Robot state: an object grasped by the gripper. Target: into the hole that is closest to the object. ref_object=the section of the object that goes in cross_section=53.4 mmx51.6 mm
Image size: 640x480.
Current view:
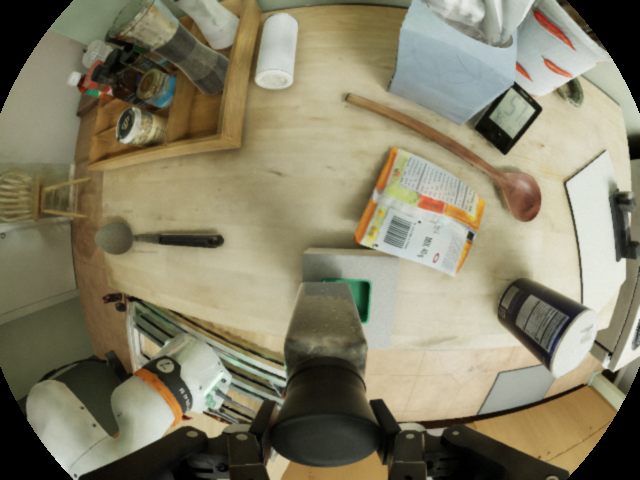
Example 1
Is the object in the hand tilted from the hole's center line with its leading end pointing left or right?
Left
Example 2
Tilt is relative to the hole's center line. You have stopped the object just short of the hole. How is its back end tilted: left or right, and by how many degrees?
Right, 8°
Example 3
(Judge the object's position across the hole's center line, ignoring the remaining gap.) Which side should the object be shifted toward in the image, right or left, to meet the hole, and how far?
Right, 21.8 mm
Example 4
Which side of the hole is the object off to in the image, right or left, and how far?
Left, 21.8 mm
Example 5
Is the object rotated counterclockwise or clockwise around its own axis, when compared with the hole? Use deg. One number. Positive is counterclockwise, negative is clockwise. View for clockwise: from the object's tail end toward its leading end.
0
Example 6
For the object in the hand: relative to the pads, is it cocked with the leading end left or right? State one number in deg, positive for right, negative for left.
1
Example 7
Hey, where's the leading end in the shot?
(324, 303)
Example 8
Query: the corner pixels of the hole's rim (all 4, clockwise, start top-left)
(322, 279), (370, 281), (367, 322), (321, 320)
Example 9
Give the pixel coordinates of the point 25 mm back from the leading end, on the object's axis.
(324, 313)
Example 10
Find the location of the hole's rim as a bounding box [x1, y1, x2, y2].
[321, 279, 370, 322]
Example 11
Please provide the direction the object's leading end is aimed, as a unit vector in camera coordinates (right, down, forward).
[0.02, -0.15, 0.99]
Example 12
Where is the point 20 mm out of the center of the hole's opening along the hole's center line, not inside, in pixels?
(344, 309)
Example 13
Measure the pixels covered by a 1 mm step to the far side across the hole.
0.8
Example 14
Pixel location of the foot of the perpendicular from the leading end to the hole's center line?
(344, 307)
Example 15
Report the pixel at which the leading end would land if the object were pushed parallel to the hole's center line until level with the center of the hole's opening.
(326, 298)
